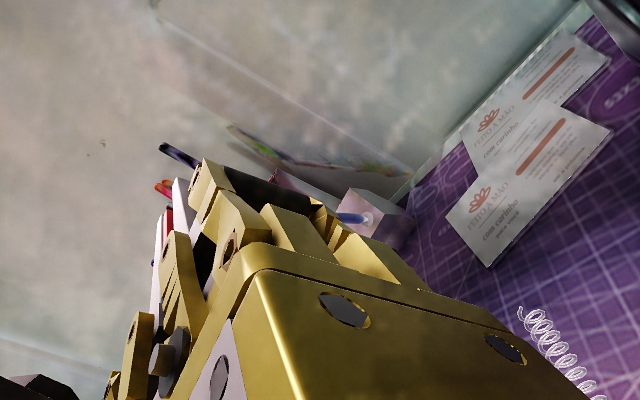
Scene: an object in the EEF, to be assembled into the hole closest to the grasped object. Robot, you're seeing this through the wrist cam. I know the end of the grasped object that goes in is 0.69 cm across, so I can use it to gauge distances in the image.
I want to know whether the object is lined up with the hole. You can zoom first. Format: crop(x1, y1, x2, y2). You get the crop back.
crop(310, 170, 410, 270)
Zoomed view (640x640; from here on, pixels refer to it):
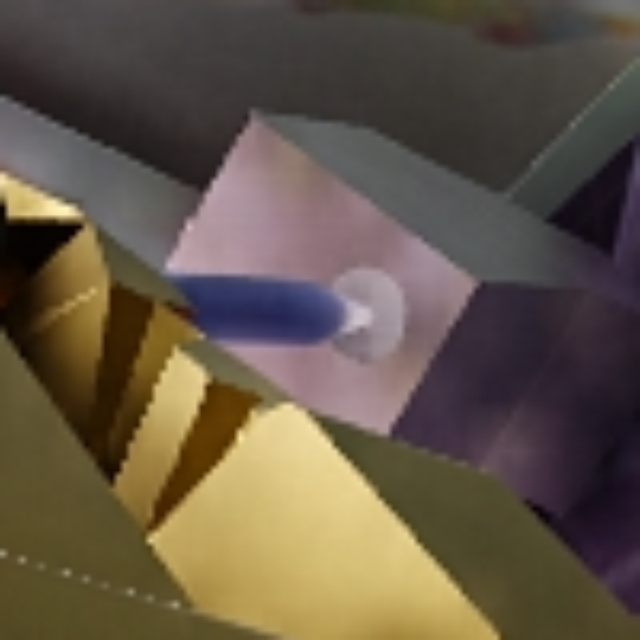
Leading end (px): (367, 316)
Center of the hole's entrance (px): (364, 314)
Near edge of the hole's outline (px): (406, 316)
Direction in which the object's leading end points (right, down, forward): [0.53, 0.06, 0.85]
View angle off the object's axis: 26°
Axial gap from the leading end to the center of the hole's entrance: 0.2 cm
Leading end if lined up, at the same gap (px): (354, 314)
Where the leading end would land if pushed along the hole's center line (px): (376, 316)
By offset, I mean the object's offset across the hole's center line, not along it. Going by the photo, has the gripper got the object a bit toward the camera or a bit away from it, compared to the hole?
A bit toward the camera, 2 mm.
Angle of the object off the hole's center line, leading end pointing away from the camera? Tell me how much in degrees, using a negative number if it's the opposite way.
4
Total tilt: 4°
